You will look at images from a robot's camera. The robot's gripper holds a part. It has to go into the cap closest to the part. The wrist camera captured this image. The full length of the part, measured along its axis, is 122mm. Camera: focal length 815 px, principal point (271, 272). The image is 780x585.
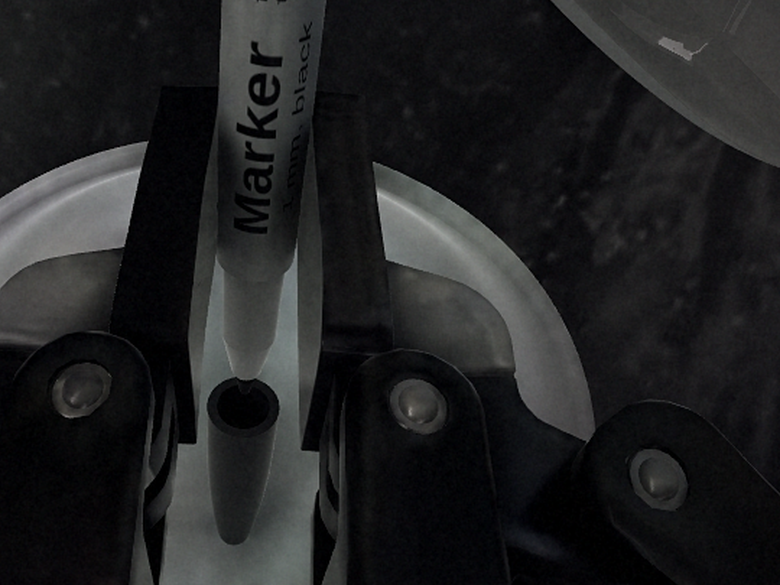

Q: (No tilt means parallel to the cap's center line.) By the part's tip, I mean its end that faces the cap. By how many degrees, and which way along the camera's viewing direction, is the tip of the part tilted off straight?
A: 2° away from the camera

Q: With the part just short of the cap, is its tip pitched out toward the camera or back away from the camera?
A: Back away from the camera

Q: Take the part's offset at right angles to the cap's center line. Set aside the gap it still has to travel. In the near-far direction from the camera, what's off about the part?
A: It's too near the camera.
